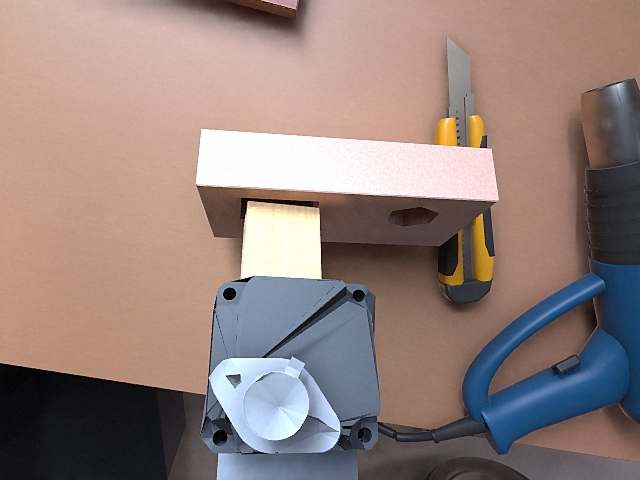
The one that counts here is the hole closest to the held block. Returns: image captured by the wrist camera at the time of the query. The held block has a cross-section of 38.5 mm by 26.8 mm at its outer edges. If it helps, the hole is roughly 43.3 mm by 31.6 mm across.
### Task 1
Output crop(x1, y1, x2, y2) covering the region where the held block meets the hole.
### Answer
crop(210, 170, 360, 320)
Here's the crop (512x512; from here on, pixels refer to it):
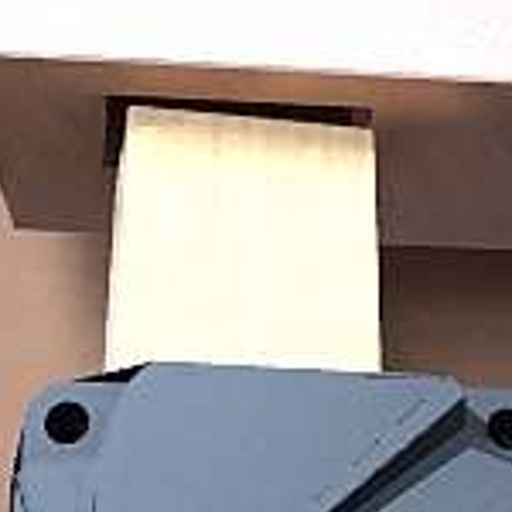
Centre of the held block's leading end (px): (241, 159)
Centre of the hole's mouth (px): (230, 139)
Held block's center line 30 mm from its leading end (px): (237, 327)
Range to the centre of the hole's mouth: 24.1 cm
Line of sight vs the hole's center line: 68°
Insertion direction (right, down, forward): [0.00, -0.95, 0.32]
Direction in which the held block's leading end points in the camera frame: [-0.03, -0.89, 0.46]
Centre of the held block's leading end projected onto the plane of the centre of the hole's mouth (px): (241, 139)

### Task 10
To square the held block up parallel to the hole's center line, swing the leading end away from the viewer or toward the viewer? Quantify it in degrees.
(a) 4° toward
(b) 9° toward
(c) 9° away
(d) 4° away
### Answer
b

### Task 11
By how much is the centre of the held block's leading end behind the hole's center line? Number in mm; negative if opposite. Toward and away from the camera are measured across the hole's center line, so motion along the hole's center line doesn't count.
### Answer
-0.2

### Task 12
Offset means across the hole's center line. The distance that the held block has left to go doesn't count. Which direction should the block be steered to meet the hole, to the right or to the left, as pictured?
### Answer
It should be steered to the left.

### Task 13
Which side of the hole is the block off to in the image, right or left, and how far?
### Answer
Right, 1.8 mm

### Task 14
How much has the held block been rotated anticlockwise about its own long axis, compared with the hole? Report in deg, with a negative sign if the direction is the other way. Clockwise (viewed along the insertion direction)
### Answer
-6

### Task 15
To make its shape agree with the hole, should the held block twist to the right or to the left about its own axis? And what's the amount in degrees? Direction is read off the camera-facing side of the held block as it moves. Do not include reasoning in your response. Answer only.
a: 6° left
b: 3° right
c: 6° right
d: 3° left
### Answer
a

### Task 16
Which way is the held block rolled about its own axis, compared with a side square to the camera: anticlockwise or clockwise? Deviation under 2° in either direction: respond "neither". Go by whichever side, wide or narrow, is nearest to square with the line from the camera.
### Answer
Clockwise
